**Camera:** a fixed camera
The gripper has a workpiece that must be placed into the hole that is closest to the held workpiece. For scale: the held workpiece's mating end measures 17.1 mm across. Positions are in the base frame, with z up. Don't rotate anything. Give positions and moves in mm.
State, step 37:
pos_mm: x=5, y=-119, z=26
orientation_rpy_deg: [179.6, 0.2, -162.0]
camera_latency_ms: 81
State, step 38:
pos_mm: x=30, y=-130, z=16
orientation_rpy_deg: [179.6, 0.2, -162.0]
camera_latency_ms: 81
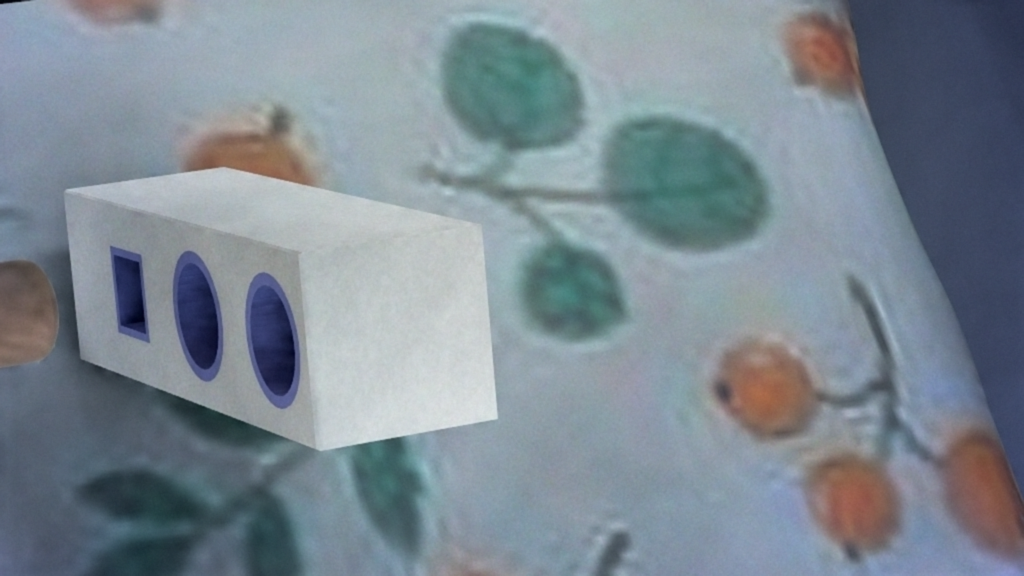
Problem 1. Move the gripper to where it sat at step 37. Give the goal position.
x=5, y=-119, z=26
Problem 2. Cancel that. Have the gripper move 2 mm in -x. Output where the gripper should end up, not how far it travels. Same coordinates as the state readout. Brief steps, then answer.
Now at x=30, y=-130, z=16
Move by x=-2, y=0, z=0
x: 30 - 2 = 28
y: -130 + 0 = -130
z: 16 + 0 = 16
So: x=28, y=-130, z=16
